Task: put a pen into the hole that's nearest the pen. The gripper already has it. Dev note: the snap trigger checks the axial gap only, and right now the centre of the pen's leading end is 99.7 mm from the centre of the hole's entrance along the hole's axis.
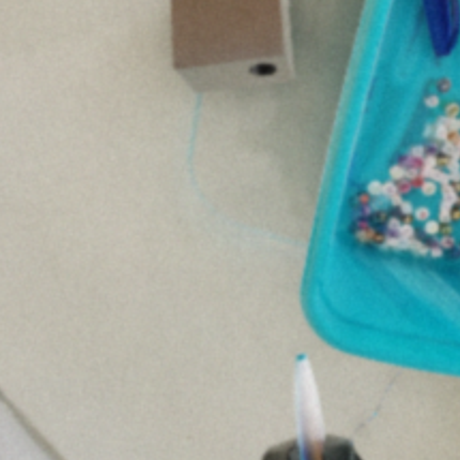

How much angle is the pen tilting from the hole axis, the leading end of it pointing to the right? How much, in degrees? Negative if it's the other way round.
-2
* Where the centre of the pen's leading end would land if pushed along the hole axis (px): (279, 76)

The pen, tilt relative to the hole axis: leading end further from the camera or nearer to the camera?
Nearer

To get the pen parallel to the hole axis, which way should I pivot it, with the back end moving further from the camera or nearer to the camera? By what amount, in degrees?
Nearer, 13°
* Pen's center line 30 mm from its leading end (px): (310, 441)
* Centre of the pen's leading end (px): (300, 353)

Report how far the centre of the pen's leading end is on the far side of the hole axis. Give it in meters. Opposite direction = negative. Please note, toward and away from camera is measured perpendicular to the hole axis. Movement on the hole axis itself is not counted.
+0.0062
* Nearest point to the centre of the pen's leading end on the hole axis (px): (283, 358)
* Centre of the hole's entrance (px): (263, 69)
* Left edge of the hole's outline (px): (249, 70)
